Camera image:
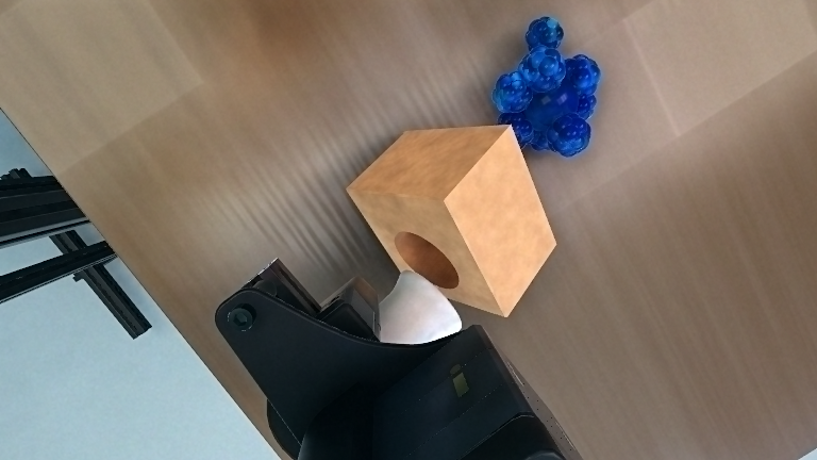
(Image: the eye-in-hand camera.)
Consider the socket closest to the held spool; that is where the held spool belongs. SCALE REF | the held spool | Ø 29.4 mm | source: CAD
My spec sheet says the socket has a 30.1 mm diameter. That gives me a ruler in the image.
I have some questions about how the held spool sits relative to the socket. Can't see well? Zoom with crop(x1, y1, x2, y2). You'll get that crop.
crop(360, 180, 570, 390)
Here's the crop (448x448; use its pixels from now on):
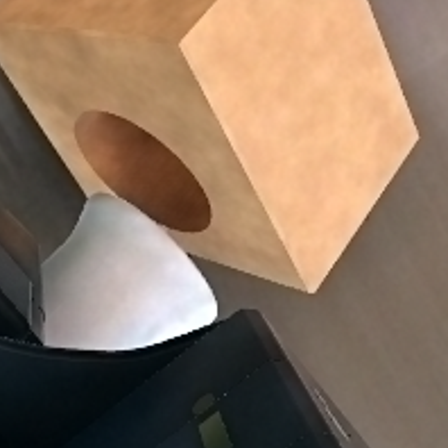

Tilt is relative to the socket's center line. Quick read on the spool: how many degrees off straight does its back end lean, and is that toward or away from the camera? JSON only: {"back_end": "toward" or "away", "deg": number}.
{"back_end": "away", "deg": 4}

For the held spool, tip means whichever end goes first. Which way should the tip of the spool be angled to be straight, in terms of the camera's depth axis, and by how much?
Away from the camera, 4°

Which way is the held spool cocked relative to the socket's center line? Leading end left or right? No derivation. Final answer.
Right

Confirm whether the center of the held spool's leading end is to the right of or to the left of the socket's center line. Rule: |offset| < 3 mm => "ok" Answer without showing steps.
Right

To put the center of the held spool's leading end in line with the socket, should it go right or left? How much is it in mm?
10.6 mm left
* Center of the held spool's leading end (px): (152, 255)
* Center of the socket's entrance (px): (140, 173)
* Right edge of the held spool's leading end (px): (214, 318)
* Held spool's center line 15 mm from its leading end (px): (91, 317)
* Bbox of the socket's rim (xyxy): [73, 110, 211, 232]
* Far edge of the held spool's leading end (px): (137, 271)
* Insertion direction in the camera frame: [0.61, -0.67, 0.43]
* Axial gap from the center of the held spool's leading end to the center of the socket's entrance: 10.3 mm
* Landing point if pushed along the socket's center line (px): (186, 212)
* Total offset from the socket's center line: 10.6 mm
